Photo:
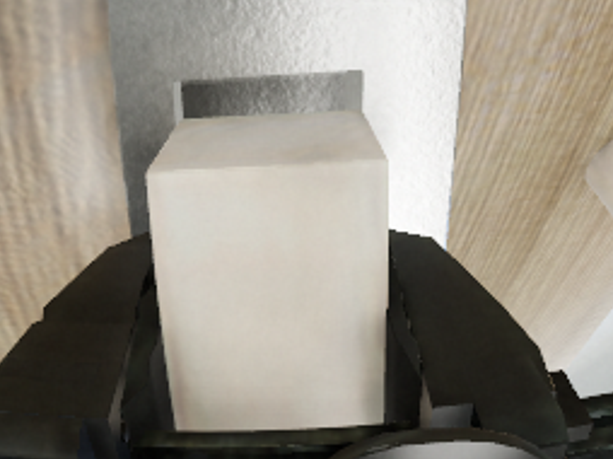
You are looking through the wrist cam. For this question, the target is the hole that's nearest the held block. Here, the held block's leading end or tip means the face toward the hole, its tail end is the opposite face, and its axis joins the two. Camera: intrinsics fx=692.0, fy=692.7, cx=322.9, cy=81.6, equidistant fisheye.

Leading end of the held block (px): (278, 287)
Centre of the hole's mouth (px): (272, 241)
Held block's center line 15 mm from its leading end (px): (277, 328)
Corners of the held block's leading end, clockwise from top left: (179, 114), (363, 109), (363, 425), (207, 429)
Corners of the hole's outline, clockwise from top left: (172, 76), (364, 69), (352, 363), (201, 374)
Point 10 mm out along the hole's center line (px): (277, 274)
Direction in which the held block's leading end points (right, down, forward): [-0.05, -0.15, 0.99]
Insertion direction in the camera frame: [-0.14, -0.34, 0.93]
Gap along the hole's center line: 0.007 m
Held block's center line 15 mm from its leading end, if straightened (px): (286, 343)
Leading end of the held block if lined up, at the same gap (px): (276, 264)
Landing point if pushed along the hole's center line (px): (274, 263)

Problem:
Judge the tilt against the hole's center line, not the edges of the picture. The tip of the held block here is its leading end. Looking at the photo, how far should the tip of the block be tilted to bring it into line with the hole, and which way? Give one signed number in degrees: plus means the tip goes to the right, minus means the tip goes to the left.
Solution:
-4°

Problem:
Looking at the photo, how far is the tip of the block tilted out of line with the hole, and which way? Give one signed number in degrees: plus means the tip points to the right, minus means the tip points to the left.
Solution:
4°

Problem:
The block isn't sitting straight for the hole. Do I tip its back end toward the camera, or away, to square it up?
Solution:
Away

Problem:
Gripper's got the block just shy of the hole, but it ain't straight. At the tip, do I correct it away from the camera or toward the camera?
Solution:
Toward

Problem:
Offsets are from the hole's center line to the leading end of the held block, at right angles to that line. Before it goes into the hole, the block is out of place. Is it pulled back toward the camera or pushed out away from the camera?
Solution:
Pushed out

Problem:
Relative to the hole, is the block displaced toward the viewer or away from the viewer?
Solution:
Away from the viewer

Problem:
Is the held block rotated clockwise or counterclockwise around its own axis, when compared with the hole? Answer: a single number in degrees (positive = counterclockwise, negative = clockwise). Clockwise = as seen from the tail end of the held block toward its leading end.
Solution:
1
